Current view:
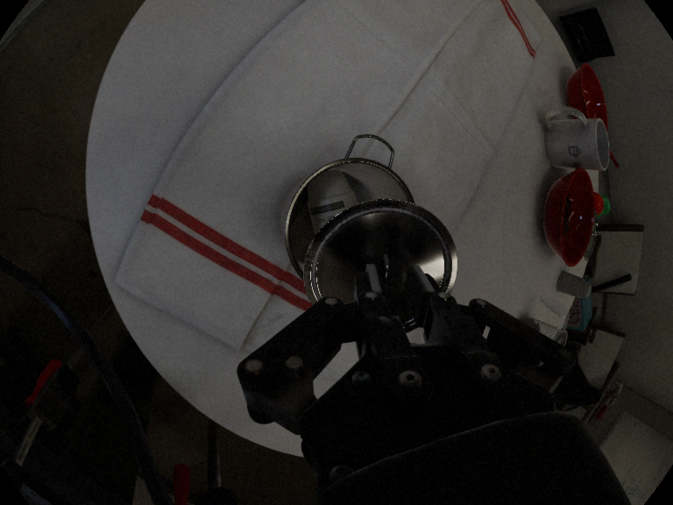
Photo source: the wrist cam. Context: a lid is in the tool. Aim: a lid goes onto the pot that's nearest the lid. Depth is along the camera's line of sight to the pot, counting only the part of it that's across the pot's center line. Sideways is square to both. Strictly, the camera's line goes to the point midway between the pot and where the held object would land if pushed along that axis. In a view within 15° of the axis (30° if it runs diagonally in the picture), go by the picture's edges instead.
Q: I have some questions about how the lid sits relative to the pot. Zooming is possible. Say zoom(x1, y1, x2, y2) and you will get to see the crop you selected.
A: zoom(220, 80, 570, 430)
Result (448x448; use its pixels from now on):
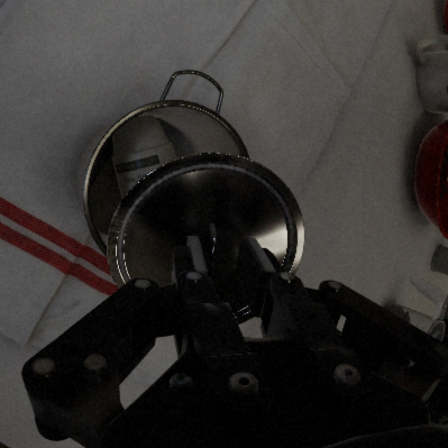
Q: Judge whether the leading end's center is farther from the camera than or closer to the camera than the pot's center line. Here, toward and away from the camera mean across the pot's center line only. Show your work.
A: Leading end at (208, 250), pot at (177, 194)
Gap along the axis ≈ 16.5 mm
Pushed straight on, it lands at (193, 241)
Its miss has a component of 36.6 px farther from the camera
Scale that way ≈ 1.69 px/mm
Offset = 36.6 / 1.69 = 21.7 mm
So: farther
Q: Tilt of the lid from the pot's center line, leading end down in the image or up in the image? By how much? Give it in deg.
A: up, 17 deg
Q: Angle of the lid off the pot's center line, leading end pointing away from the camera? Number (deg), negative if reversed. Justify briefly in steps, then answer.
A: Leading end at (208, 250)
10 mm back along its center line: (211, 260)
If it were straight, that would be at (218, 256)
The difference has a component of 3.7 px closer to the camera
At about 1.72 px/mm, that's 3.7 / 1.72 = 2.2 mm
Its back end leans asin(2.2 / 10) = 13° that way, so its leading end points farther from the camera
So: +13
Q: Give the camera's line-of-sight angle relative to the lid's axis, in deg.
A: 29 deg
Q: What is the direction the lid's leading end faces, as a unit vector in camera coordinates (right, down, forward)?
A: [0.02, -0.38, 0.92]
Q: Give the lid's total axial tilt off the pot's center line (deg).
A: 22 deg
